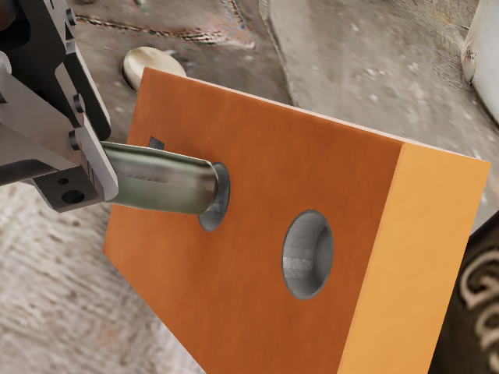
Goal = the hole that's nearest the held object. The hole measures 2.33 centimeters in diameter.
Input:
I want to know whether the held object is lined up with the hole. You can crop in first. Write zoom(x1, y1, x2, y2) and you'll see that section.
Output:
zoom(100, 130, 280, 310)
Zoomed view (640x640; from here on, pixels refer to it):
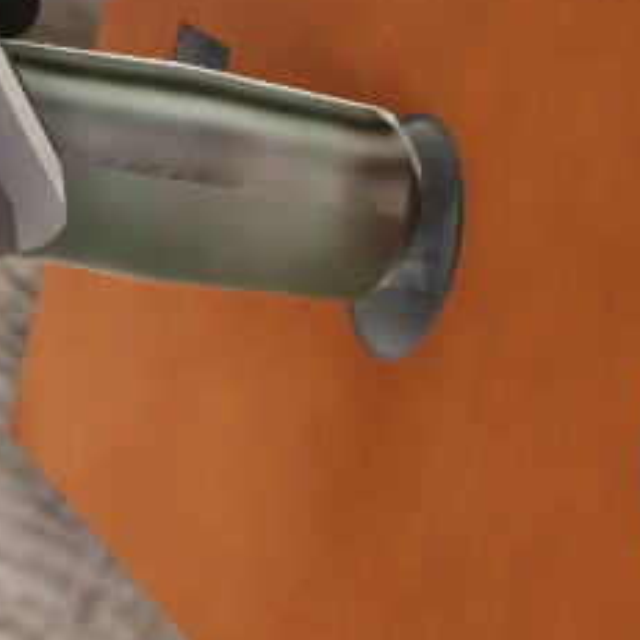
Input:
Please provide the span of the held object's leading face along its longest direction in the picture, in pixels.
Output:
169 px
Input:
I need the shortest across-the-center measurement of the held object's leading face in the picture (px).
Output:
71 px
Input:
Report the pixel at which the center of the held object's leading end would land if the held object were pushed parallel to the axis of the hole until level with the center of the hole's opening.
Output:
(414,214)
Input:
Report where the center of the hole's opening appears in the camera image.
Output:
(401,236)
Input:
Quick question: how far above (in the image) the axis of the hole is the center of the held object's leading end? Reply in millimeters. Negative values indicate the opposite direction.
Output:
2
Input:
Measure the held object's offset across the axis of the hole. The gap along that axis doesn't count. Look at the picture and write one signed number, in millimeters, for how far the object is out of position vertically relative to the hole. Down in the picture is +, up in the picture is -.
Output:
-2 mm
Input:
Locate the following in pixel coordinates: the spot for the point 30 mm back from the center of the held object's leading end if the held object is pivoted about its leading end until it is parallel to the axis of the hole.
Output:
(107,162)
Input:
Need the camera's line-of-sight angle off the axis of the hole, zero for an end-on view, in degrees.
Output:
63.4 deg
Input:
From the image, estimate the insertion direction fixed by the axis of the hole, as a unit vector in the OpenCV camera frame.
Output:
[0.86, 0.15, 0.49]
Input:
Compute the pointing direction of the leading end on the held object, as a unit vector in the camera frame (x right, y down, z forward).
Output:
[0.87, 0.15, 0.47]
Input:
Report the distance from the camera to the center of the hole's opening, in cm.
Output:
25.5 cm
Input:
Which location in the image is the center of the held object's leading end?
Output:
(390,210)
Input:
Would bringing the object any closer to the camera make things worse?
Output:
Yes
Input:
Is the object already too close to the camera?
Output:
Yes
